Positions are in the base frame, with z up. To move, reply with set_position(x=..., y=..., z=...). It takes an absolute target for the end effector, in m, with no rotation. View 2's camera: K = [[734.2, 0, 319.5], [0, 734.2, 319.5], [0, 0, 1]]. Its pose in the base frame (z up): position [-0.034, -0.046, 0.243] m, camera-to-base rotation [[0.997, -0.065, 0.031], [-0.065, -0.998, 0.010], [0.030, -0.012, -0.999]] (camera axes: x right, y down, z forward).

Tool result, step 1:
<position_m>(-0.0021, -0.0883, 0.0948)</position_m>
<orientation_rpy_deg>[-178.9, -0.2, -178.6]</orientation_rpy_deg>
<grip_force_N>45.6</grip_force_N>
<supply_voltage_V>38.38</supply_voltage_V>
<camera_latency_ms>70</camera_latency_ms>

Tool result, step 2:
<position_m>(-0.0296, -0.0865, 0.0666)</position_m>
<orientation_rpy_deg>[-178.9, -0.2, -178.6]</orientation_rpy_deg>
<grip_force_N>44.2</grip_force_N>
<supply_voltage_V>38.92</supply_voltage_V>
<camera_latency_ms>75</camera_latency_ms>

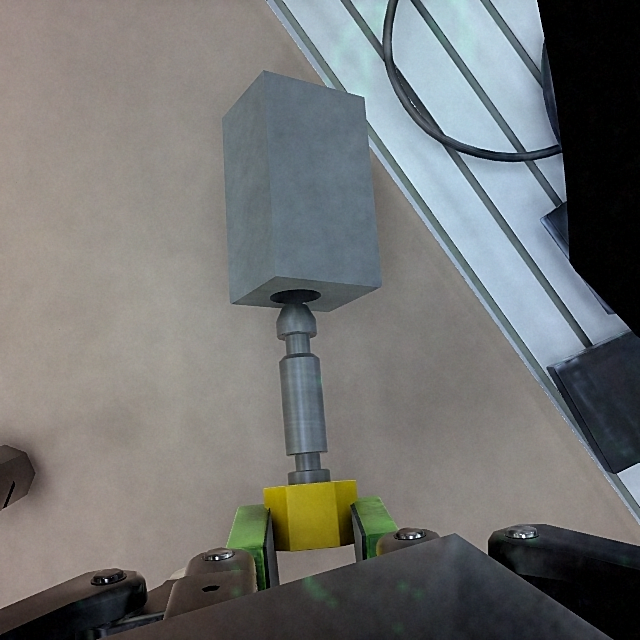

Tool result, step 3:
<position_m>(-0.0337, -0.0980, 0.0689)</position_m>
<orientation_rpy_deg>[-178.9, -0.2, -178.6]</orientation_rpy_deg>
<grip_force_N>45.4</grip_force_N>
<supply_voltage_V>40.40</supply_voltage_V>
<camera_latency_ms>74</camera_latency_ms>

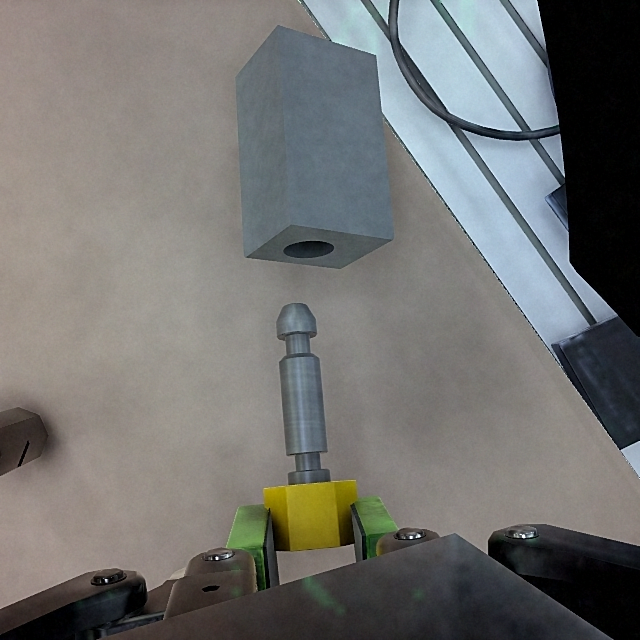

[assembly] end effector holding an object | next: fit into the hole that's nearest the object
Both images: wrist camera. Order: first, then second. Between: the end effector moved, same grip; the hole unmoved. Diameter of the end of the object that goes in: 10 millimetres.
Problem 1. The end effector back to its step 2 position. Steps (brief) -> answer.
Now at (-0.0337, -0.0980, 0.0689)
Move by (0.0041, 0.0115, -0.0023)
x: -0.0337 + 0.0041 = -0.0296
y: -0.0980 + 0.0115 = -0.0865
z: 0.0689 - 0.0023 = 0.0666
=> set_position(x=-0.0296, y=-0.0865, z=0.0666)
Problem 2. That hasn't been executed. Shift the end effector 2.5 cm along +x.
set_position(x=-0.0087, y=-0.0980, z=0.0689)
